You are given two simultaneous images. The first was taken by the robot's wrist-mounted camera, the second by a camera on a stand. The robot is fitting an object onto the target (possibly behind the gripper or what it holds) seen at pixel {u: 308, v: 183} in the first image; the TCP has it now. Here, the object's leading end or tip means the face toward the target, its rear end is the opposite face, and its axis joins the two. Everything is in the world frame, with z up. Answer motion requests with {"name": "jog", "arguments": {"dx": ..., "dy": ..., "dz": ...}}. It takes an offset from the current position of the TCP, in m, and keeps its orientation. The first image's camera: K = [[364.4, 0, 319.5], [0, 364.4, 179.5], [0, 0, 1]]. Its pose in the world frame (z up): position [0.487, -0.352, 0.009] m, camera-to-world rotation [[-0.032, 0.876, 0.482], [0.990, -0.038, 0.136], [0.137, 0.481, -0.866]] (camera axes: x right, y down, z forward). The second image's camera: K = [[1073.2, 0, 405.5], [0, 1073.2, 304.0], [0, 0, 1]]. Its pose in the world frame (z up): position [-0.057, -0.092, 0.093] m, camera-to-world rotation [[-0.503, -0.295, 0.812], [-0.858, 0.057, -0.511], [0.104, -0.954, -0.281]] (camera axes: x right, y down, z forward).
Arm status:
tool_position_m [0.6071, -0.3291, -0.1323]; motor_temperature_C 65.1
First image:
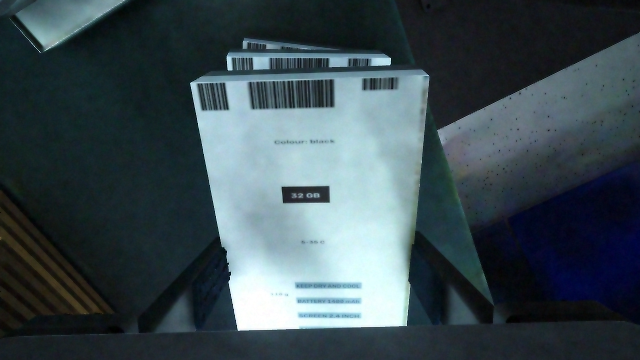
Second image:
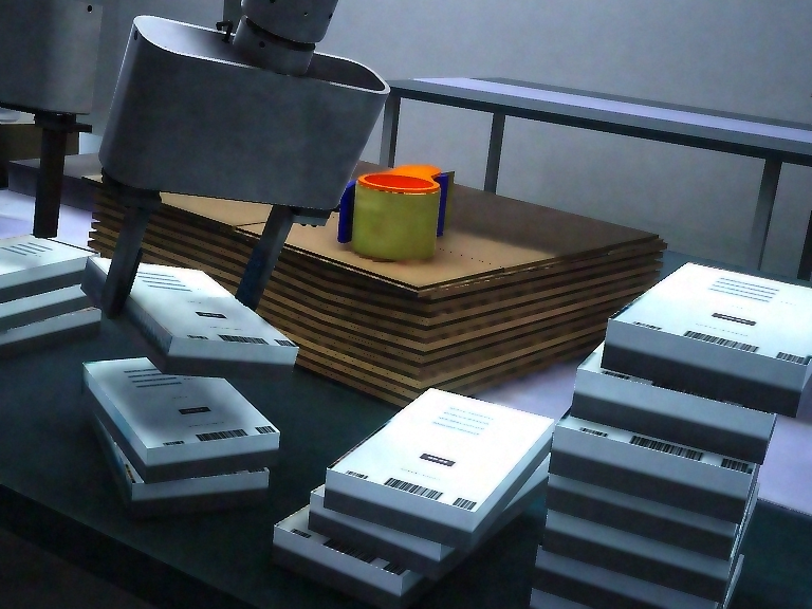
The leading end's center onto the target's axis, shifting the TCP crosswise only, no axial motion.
{"name": "jog", "arguments": {"dx": 0.0035, "dy": -0.0001, "dz": 0.0000}}
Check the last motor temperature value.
65.1 C
